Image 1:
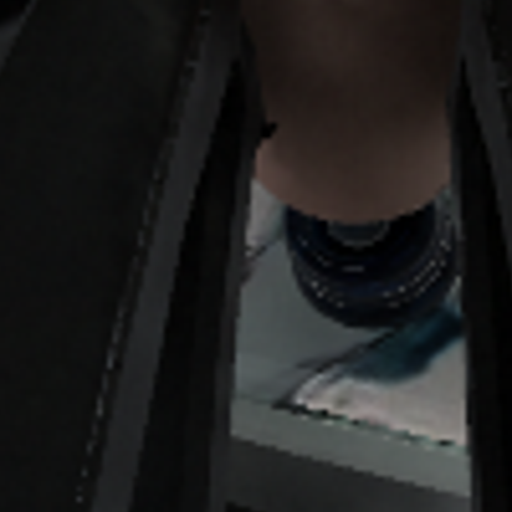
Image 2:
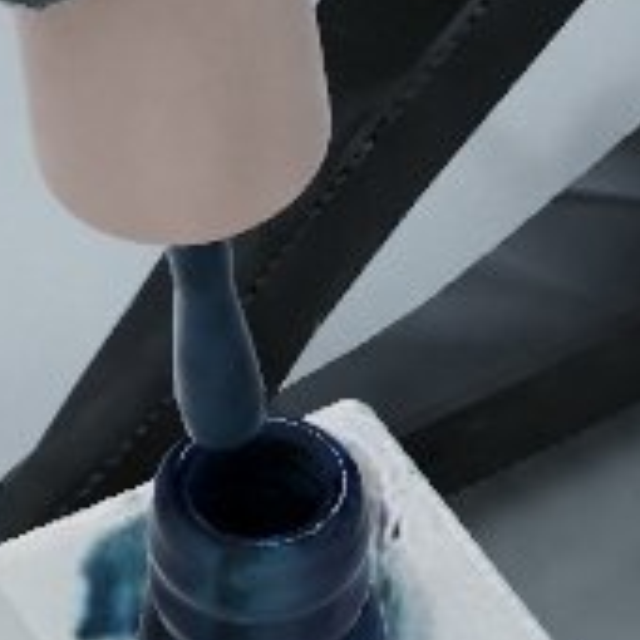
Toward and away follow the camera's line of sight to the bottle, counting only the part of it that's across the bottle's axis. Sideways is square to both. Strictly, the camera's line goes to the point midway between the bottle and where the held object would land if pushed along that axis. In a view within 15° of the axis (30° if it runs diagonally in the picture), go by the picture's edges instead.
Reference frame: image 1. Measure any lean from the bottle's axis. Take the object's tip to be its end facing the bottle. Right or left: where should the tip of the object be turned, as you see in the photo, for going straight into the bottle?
right
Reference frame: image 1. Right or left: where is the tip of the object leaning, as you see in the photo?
left
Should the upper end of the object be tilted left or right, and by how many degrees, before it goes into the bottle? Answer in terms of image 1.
Left, 6 degrees
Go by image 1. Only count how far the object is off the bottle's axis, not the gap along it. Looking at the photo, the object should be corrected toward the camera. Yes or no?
No
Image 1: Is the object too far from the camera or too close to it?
Too close to the camera, by 2 mm.
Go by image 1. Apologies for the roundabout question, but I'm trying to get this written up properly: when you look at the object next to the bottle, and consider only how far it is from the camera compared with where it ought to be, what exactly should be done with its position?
Move it farther from the camera
